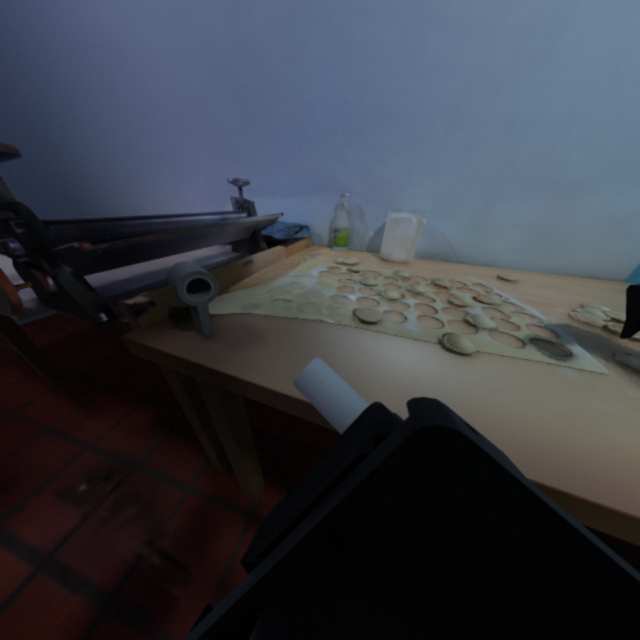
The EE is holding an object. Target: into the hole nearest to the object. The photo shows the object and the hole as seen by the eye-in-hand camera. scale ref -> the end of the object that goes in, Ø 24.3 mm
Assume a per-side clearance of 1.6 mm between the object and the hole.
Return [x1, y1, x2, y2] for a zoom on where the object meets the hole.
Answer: [150, 250, 440, 540]
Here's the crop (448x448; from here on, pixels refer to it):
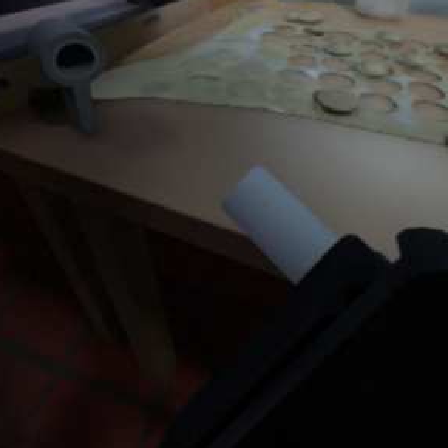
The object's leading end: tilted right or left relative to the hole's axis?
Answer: left
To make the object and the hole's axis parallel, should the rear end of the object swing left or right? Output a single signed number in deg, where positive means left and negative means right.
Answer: 6
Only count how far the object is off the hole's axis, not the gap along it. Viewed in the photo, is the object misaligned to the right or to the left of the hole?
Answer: Right
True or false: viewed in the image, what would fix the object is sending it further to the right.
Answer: False
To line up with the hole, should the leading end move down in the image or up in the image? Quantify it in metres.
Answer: 0.0023 m down
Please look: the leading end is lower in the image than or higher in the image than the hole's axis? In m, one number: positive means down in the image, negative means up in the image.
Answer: -0.0023
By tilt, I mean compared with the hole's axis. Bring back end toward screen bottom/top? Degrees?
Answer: Toward screen top, 21°
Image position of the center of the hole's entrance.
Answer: (76, 60)
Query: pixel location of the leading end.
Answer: (241, 186)
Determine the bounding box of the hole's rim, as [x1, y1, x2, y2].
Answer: [55, 43, 94, 76]
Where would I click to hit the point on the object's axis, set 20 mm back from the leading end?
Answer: (275, 220)
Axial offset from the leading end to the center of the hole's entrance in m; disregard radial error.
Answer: Can't tell exactly at this size: probably 0.1770 to 0.2070 m. A closer look would settle it.
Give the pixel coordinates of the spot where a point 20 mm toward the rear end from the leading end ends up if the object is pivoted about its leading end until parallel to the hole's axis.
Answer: (275, 214)
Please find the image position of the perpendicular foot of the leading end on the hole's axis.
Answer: (229, 198)
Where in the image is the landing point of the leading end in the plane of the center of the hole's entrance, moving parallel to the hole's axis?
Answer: (84, 55)
